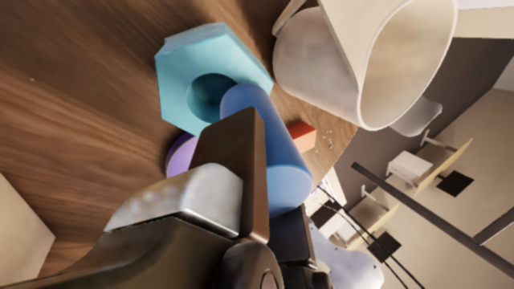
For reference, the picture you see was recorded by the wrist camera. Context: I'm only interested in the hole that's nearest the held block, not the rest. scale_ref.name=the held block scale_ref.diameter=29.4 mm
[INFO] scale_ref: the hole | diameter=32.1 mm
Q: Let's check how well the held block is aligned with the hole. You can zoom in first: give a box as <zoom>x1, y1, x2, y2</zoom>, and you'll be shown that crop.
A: <zoom>110, 30, 350, 270</zoom>
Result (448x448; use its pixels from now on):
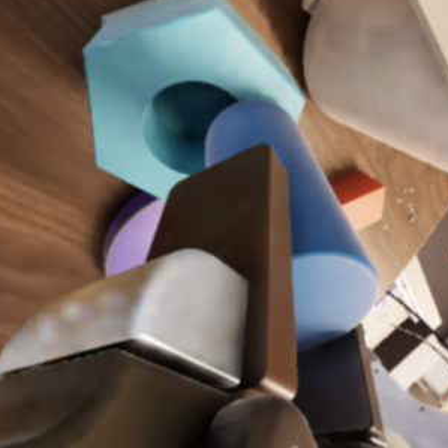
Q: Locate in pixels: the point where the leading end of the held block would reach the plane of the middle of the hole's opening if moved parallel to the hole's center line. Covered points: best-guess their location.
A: (252, 139)
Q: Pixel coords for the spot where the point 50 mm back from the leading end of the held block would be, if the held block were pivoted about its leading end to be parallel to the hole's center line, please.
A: (283, 281)
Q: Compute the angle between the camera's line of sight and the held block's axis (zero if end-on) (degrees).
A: 29°
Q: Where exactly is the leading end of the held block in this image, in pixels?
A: (253, 145)
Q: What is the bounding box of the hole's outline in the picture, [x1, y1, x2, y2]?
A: [142, 80, 250, 176]
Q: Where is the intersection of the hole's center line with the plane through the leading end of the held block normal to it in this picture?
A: (198, 140)
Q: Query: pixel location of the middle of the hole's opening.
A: (198, 134)
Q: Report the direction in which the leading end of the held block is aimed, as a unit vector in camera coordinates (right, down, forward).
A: [-0.18, -0.64, 0.75]
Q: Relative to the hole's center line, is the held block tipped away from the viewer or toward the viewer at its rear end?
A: toward
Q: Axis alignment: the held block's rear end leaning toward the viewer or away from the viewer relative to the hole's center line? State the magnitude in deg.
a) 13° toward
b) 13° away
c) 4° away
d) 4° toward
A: d
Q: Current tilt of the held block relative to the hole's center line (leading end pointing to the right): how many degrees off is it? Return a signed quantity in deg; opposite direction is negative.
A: -1
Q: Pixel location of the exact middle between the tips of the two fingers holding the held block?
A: (271, 228)
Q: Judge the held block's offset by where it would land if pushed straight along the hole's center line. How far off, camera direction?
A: 3 mm too far from the camera.
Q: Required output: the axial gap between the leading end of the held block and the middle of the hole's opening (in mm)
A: 4 mm
